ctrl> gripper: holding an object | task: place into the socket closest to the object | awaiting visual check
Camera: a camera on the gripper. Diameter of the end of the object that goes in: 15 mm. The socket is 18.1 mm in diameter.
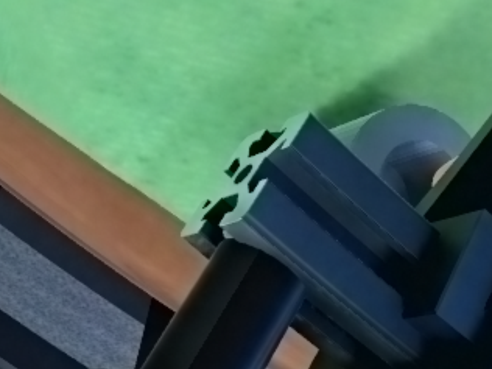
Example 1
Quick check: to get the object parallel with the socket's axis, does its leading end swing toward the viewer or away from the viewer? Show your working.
Leading end at [445, 184]
10 mm back along its center line: [475, 185]
If it were straight, that would be at [482, 174]
The difference has a component of 8.8 px toward the viewer
At about 4.97 px/mm, that's 8.8 / 4.97 = 1.8 mm
Its tail end leans asin(1.8 / 10) = 10° that way, so its leading end points away from the viewer
Answer: Toward
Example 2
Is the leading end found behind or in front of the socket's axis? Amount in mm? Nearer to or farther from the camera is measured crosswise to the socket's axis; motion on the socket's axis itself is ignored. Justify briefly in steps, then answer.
Leading end at [445, 184], socket at [422, 189]
Gap along the axis ≈ 11.4 mm
Pushed straight in, it lands at [407, 194]
Its miss has a component of 15.8 px toward the viewer
Scale that way ≈ 4.67 px/mm
Offset = 15.8 / 4.67 = 3.4 mm
Answer: 3.4 mm in front
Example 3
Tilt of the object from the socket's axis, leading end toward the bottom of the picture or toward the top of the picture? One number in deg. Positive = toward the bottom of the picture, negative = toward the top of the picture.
-8
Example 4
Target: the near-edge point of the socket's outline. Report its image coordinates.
[381, 200]
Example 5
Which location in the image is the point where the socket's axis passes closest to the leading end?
[461, 179]
